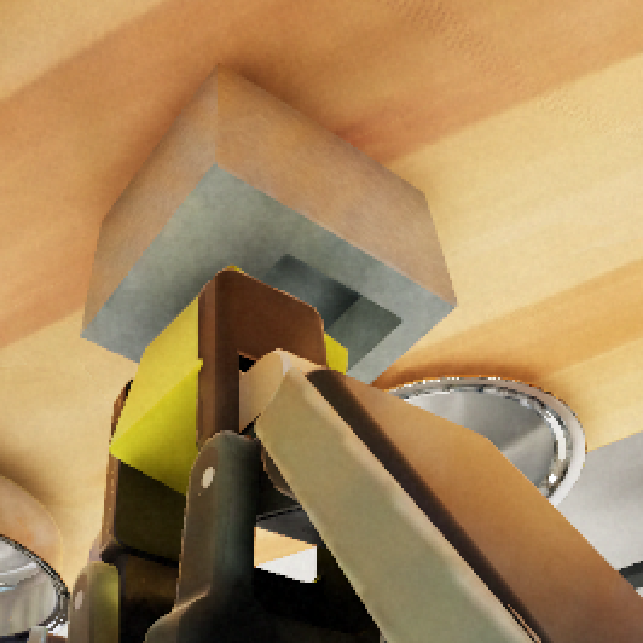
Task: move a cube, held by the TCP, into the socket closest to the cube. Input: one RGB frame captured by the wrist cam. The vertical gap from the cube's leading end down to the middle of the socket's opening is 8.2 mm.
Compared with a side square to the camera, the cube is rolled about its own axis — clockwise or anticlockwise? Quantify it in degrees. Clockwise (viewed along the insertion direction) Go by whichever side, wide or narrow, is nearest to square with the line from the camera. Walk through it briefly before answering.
Across its leading end, its midline runs from x=185, y=306 to x=300, y=389
Square to the camera, that would run from x=171, y=332 to x=317, y=365
So it's rolled about 29° clockwise
Answer: 29° clockwise
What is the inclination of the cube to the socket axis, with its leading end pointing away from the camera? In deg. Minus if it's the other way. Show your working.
Leading end at x=244, y=349
10 mm back along its center line: x=237, y=382
If it were straight, that would be at x=245, y=386
The difference has a component of 3.7 px nearer to the camera
At about 3.67 px/mm, that's 3.7 / 3.67 = 1.0 mm
Its back end leans asin(1.0 / 10) = 6° that way, so its leading end points further from the camera
Answer: 6
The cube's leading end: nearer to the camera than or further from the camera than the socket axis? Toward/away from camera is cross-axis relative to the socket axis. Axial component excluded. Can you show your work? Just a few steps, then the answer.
Leading end at x=244, y=349, socket at x=300, y=333
Gap along the axis ≈ 8.2 mm
Pushed straight in, it lands at x=244, y=320
Its miss has a component of 16.4 px nearer to the camera
Scale that way ≈ 3.58 px/mm
Offset = 16.4 / 3.58 = 4.6 mm
Answer: Nearer
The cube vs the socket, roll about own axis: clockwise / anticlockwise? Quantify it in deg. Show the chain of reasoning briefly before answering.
Across its leading end, its midline runs from x=185, y=306 to x=300, y=389
Matched to the socket, that would run from x=182, y=309 to x=303, y=387
So it's rolled about 3° clockwise
Answer: 3° clockwise
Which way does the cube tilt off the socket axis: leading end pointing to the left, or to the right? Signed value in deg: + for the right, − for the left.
9
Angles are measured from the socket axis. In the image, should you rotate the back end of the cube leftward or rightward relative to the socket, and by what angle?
Rightward, 9°
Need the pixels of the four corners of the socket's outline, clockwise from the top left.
x=285, y=252, x=404, y=319, x=312, y=402, x=197, y=347
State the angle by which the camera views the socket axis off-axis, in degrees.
44
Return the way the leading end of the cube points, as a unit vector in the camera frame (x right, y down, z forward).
[0.16, -0.63, 0.76]
